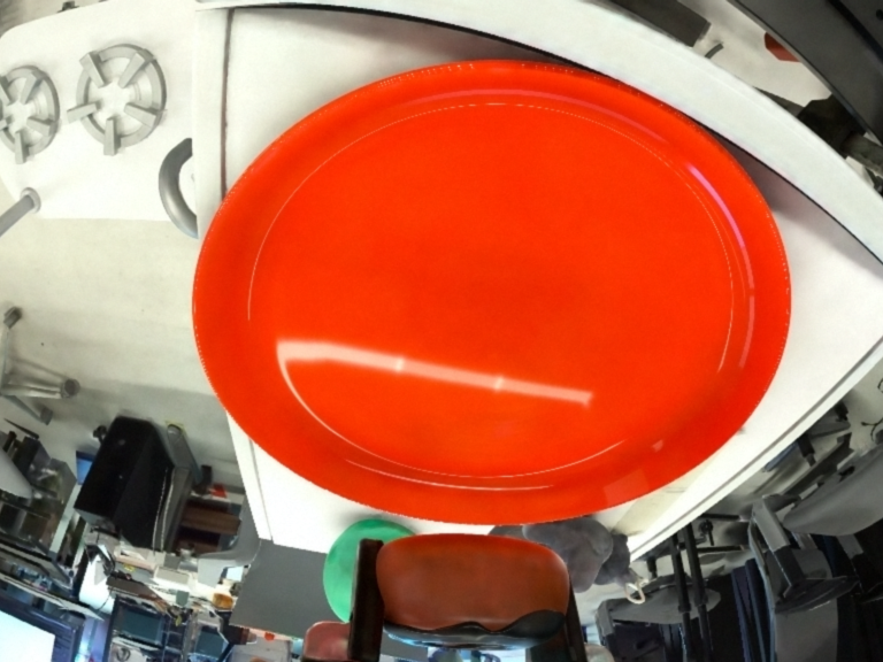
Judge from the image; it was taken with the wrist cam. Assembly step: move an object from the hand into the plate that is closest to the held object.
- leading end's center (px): [469, 556]
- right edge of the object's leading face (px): [558, 558]

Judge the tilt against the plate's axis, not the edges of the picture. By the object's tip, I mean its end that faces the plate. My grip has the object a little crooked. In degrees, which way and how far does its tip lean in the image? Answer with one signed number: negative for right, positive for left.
-2°

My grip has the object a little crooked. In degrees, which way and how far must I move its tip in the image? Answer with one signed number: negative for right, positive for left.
2°
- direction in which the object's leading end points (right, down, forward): [0.08, -0.88, 0.47]
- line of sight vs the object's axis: 76 degrees

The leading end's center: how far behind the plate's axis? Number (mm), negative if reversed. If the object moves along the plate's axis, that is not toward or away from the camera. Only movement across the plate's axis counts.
30.3

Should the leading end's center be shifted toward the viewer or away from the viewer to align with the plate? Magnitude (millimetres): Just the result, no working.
30.3 mm toward
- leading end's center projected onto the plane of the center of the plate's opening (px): [470, 451]
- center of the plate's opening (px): [495, 393]
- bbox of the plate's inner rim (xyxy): [200, 75, 782, 523]
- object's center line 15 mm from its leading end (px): [466, 604]

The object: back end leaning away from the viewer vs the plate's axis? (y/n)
yes

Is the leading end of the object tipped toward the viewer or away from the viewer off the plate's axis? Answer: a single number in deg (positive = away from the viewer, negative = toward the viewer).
-8
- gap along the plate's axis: 39.3 mm
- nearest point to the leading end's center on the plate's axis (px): [499, 511]
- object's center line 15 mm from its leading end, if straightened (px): [468, 602]
